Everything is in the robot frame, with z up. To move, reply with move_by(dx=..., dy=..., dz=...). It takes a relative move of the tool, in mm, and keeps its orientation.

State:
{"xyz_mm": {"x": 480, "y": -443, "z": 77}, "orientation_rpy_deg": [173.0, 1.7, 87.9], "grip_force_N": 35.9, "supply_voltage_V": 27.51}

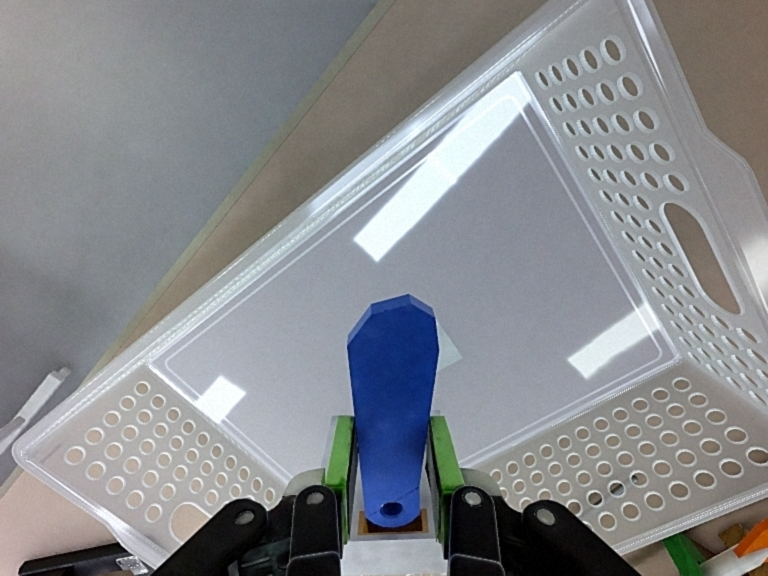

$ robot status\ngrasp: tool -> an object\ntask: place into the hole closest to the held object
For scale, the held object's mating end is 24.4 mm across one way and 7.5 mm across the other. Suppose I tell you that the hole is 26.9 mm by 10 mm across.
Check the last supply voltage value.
27.51 V
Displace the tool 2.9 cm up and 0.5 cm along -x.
move_by(dx=-5, dy=0, dz=29)
